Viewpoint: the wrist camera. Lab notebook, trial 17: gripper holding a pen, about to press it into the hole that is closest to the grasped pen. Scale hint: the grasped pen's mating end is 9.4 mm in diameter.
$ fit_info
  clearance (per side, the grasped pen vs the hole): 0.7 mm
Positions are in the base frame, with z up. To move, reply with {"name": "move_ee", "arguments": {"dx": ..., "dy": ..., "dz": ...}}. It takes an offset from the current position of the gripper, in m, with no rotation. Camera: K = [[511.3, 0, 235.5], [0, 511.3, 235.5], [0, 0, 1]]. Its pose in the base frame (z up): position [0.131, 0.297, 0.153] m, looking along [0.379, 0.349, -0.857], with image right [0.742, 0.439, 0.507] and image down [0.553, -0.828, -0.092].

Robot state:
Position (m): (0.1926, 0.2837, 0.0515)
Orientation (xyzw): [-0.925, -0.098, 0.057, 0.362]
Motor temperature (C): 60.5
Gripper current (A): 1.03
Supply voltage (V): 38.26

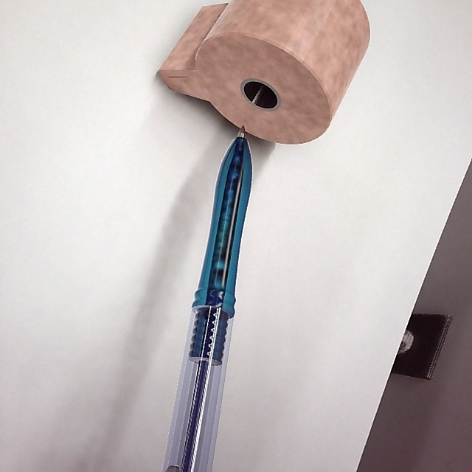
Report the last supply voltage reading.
38.26 V
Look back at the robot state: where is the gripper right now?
(0.1926, 0.2837, 0.0515)
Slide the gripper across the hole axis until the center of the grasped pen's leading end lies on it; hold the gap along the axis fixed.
{"name": "move_ee", "arguments": {"dx": -0.0001, "dy": 0.0000, "dz": 0.0003}}
